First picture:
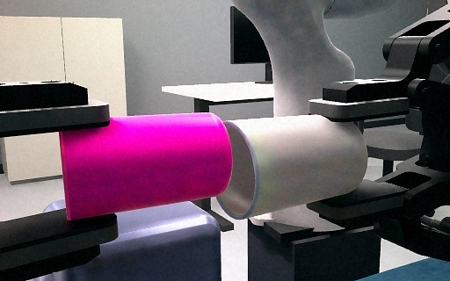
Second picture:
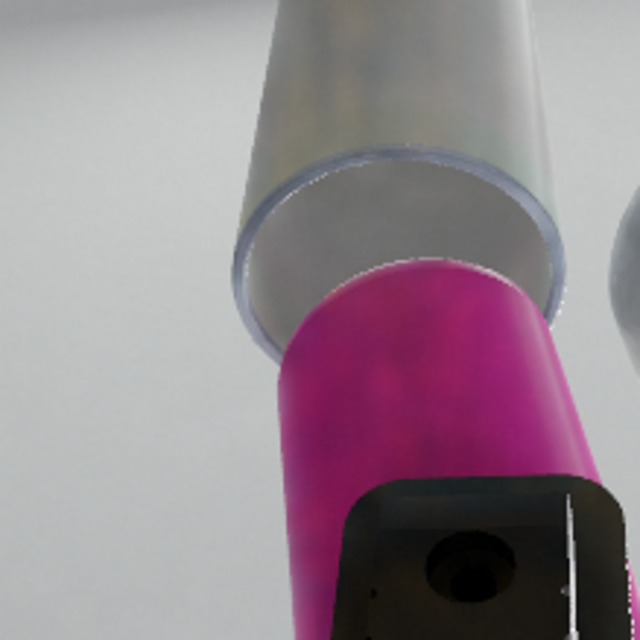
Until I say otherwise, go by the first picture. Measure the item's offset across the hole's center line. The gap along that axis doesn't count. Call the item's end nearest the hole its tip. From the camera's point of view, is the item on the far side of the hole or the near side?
The near side
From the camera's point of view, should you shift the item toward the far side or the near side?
The far side
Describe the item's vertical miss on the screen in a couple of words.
Too far up
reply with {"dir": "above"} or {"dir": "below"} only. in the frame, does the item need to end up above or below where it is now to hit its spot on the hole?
{"dir": "below"}
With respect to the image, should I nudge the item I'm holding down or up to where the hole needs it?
down
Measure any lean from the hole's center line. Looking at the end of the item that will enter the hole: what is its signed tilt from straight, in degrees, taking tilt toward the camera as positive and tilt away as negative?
9°
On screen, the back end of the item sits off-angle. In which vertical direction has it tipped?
Up
